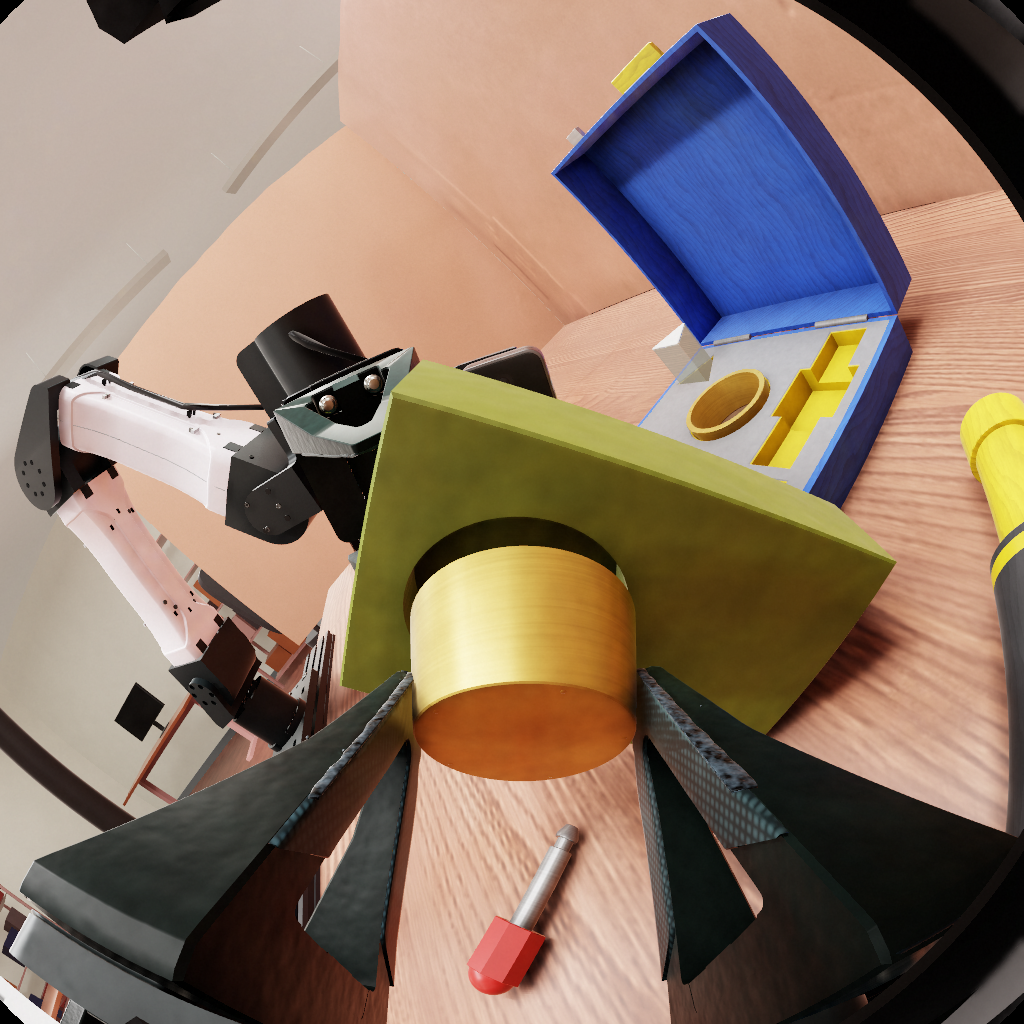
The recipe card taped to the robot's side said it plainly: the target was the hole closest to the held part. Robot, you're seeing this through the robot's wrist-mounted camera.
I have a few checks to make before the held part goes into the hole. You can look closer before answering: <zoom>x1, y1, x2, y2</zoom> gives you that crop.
<zoom>390, 340, 820, 770</zoom>
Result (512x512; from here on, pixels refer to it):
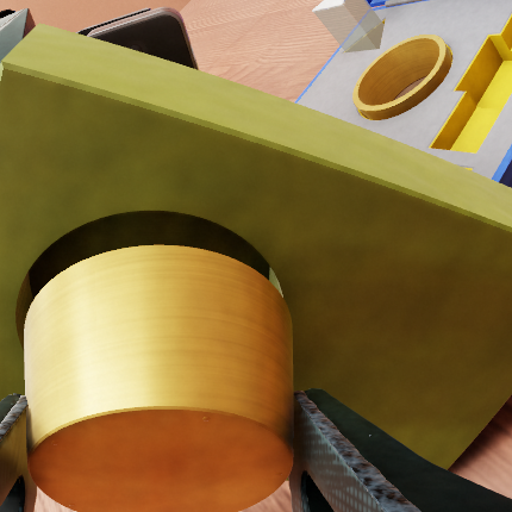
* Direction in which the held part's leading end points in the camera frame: [0.00, -0.60, 0.80]
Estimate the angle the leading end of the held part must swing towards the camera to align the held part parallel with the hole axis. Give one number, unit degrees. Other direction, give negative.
-9
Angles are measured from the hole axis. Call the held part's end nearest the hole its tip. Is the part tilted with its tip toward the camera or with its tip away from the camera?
It's tilted 9° with its tip toward the camera.
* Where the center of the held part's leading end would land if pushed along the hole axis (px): (157, 316)
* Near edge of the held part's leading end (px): (156, 243)
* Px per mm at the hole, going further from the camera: 3.7
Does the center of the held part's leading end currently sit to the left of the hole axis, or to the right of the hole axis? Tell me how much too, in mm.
Right, 2 mm
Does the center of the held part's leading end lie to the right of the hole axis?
Yes
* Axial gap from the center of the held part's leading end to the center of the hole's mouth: 9 mm
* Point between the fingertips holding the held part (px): (161, 421)
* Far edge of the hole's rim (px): (153, 419)
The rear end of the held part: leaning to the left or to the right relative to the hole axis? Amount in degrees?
Left, 1°
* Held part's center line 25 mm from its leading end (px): (160, 461)
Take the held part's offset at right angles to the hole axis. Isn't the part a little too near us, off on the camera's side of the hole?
Yes
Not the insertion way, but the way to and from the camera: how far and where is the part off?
4 mm too close to the camera
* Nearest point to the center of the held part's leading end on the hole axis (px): (151, 358)
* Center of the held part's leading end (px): (158, 344)
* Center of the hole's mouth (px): (150, 330)
